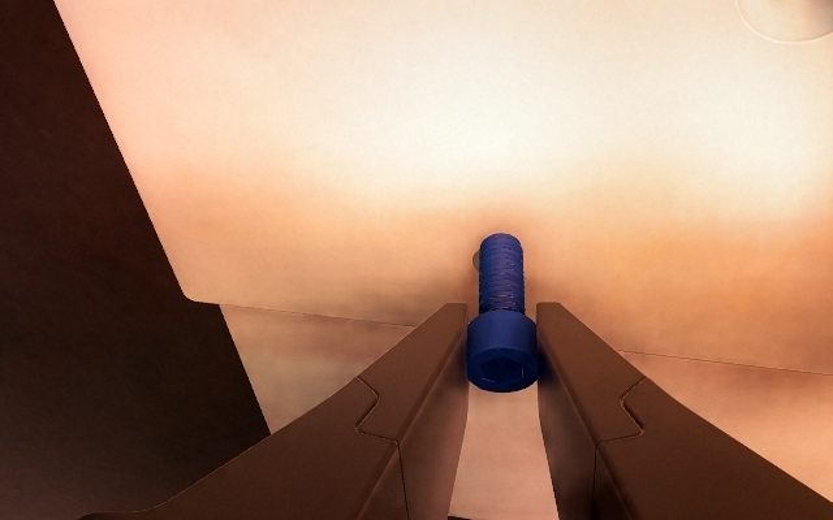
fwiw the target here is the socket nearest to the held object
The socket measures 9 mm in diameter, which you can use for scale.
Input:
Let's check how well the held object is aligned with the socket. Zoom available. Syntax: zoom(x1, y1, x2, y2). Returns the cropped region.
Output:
zoom(370, 130, 620, 380)
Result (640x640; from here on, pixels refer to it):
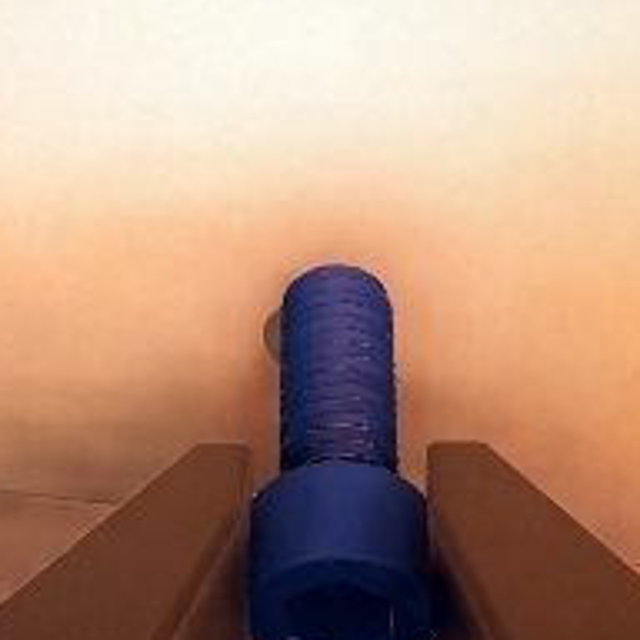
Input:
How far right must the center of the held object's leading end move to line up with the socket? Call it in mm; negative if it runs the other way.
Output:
-0.4
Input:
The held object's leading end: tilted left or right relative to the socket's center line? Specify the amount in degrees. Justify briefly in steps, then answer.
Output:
Leading end at (336, 304)
20 mm back along its center line: (339, 515)
If it were straight, that would be at (288, 509)
The difference has a component of 49.9 px right
At about 15.06 px/mm, that's 49.9 / 15.06 = 3.3 mm
Its tail end leans asin(3.3 / 20) = 9° that way, so its leading end points left
Final answer: left, 9°
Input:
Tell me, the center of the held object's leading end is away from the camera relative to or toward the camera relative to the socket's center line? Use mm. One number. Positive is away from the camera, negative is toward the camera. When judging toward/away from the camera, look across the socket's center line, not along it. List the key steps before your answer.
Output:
Leading end at (336, 304), socket at (321, 343)
Gap along the axis ≈ 2.7 mm
Pushed straight in, it lands at (342, 279)
Its miss has a component of 67.1 px toward the camera
Scale that way ≈ 9.33 px/mm
Offset = 67.1 / 9.33 = 7.2 mm
Final answer: -7.2
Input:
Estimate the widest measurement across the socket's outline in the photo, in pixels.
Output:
116 px
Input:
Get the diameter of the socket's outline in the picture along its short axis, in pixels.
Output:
81 px
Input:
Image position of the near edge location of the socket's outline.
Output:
(331, 303)
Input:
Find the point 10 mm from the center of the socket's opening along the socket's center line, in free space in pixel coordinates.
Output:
(299, 438)
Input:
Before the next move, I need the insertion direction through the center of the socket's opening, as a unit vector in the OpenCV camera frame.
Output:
[0.23, -0.70, 0.68]
